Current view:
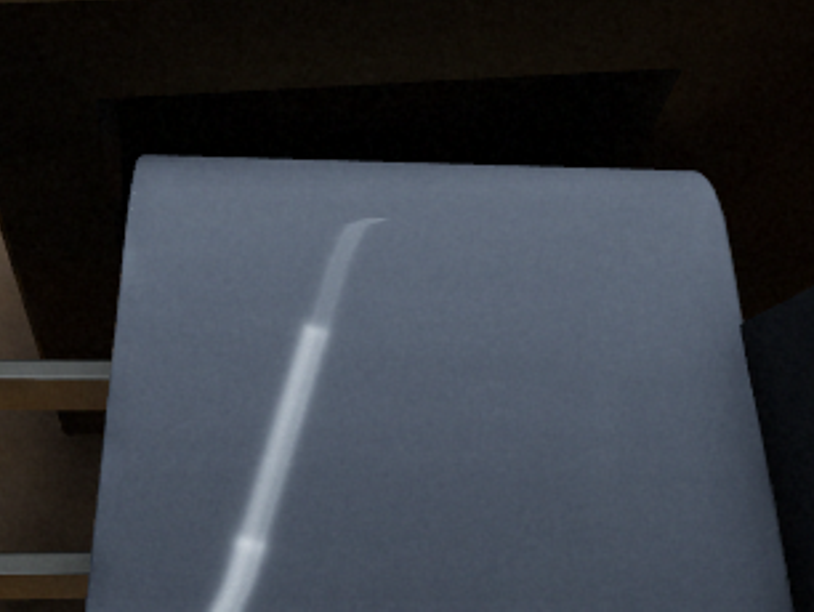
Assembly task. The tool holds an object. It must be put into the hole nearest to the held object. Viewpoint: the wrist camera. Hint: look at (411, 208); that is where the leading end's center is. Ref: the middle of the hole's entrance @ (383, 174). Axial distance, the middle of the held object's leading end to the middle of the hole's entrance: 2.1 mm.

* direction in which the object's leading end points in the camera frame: [-0.05, -0.80, 0.59]
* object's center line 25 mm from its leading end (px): (420, 535)

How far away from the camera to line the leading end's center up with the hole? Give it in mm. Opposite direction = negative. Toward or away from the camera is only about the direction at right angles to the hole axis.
-2.2

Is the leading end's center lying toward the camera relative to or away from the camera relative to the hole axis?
away
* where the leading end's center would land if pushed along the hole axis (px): (408, 183)
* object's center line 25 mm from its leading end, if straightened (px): (453, 534)

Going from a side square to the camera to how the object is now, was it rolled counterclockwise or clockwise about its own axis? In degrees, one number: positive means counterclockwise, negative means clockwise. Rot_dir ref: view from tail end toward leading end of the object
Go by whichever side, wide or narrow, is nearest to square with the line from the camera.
-7

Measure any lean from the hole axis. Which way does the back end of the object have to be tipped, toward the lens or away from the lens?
Away from the lens

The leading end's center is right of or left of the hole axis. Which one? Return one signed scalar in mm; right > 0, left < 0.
1.8

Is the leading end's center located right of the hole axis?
yes

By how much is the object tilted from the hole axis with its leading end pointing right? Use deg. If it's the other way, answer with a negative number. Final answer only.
5

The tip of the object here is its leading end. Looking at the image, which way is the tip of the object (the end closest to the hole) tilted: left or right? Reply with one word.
right

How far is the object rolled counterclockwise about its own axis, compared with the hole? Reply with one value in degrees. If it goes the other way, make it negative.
-1

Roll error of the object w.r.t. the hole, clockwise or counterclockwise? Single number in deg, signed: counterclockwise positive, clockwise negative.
-1
